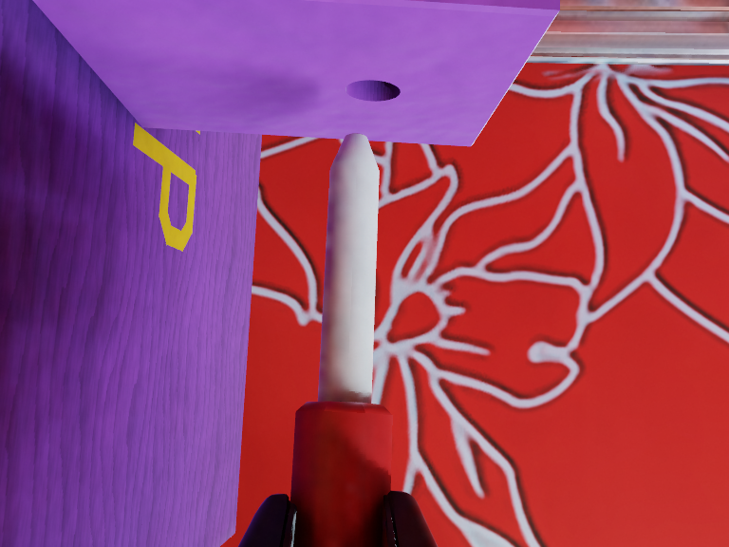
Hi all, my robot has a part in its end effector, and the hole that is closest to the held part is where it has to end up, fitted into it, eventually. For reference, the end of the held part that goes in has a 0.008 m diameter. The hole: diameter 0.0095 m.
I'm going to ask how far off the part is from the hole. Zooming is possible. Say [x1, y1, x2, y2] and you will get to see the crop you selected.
[160, 0, 490, 330]
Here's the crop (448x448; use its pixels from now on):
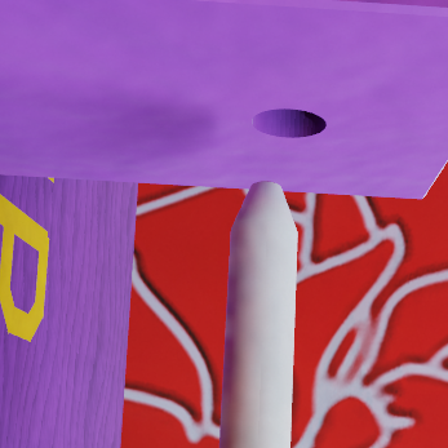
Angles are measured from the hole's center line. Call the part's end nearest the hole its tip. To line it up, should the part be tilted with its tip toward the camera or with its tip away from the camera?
Tilt it 7° with its tip toward the camera.
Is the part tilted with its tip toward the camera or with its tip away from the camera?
It's tilted 7° with its tip away from the camera.
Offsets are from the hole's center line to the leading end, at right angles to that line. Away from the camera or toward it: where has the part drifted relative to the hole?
Toward it
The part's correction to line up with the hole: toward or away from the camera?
Away
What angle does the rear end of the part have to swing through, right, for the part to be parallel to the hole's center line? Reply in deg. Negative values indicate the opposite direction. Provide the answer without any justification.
0
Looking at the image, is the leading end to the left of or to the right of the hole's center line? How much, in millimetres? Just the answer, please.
2.4 mm left
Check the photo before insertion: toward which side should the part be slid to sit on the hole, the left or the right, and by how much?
The right, 2.4 mm
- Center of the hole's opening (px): (288, 123)
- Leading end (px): (266, 186)
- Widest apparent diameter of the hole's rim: 75 px
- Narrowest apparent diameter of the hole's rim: 29 px
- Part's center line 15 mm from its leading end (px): (261, 304)
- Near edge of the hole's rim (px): (289, 109)
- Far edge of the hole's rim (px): (287, 137)
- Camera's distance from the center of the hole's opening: 12.2 cm
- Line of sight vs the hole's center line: 68 deg
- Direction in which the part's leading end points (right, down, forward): [0.04, -0.97, 0.24]
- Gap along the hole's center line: 9.5 mm
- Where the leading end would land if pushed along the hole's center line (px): (269, 110)
